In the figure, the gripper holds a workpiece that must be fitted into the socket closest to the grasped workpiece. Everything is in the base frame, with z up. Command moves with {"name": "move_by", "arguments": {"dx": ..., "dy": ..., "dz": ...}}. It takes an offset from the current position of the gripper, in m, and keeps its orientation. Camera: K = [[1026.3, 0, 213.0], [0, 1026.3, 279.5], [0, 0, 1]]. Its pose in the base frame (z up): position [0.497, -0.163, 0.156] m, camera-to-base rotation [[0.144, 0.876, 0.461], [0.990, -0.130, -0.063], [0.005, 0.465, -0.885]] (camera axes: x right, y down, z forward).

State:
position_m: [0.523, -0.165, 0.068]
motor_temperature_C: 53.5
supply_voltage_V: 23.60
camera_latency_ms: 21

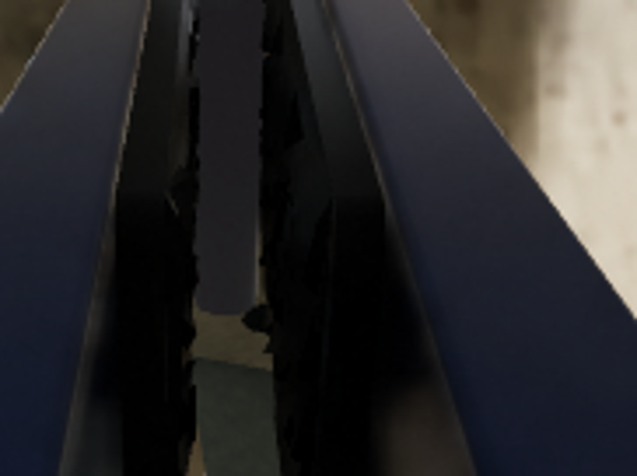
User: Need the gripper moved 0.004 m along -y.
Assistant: {"name": "move_by", "arguments": {"dx": 0.000, "dy": -0.004, "dz": 0.000}}
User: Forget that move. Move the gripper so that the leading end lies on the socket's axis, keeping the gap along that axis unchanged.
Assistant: {"name": "move_by", "arguments": {"dx": 0.000, "dy": 0.004, "dz": -0.007}}
